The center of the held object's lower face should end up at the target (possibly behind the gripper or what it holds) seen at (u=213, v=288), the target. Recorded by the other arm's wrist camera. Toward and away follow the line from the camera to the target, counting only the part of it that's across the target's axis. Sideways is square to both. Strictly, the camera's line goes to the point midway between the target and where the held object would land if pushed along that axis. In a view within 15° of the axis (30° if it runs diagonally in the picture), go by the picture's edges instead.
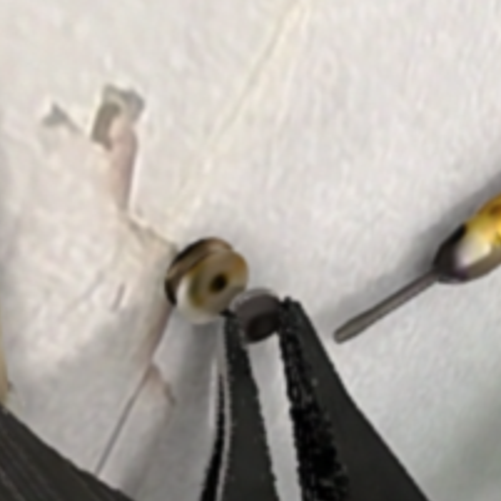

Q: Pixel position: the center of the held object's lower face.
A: x=253, y=311
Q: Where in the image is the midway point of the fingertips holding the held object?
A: x=256, y=309
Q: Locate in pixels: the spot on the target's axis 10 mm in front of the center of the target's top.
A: x=230, y=305
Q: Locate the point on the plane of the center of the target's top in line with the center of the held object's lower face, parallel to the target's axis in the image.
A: x=244, y=302
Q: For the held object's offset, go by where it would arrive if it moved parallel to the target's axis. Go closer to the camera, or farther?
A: Closer.
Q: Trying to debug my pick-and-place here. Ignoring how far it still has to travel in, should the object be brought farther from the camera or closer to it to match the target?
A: Closer
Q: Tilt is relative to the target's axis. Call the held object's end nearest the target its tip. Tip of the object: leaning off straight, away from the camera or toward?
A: Away
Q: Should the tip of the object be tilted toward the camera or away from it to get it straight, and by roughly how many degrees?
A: Toward the camera, 8°
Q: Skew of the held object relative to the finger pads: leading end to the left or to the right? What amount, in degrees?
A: Can't tell exactly from this view: somewhere between 15° left and 26° right. A closer look or another angle would help.
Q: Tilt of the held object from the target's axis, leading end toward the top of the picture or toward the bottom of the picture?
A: Up
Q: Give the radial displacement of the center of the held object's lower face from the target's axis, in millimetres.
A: 13.7 mm
